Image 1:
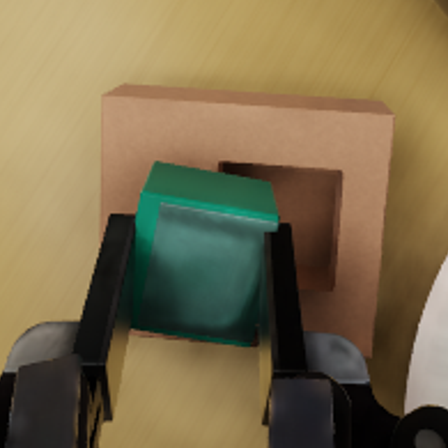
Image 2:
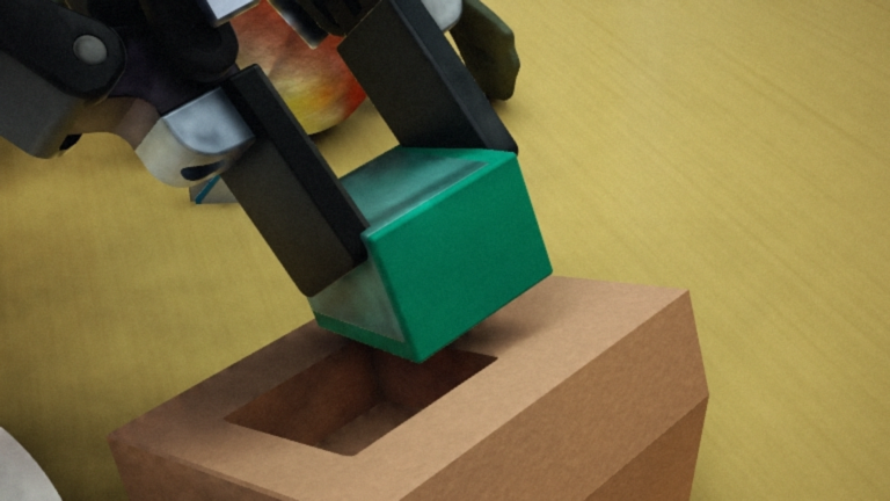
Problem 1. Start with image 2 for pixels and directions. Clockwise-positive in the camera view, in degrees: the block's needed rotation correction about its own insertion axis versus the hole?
-9°

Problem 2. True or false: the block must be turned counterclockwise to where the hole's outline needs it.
True

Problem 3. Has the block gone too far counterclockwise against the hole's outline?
No

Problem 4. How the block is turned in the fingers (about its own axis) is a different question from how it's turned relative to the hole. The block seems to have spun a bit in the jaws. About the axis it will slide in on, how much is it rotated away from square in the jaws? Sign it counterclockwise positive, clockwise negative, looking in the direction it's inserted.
-8°

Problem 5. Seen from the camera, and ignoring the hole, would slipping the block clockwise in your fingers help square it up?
No

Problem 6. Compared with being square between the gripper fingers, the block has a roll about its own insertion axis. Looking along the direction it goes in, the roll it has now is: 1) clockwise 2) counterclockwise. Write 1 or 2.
1

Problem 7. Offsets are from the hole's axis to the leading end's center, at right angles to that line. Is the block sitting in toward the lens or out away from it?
out

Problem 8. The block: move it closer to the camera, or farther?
Closer

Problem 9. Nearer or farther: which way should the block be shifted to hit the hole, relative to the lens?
Nearer

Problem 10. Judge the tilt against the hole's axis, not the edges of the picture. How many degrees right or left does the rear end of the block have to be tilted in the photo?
5° right.

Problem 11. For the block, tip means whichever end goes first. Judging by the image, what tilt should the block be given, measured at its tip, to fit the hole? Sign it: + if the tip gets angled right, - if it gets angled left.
-5°

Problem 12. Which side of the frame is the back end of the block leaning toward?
Left

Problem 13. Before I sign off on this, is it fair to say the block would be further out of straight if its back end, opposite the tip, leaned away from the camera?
No

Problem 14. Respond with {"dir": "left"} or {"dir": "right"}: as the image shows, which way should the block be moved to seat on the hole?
{"dir": "left"}

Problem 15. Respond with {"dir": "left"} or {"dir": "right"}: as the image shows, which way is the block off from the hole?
{"dir": "right"}
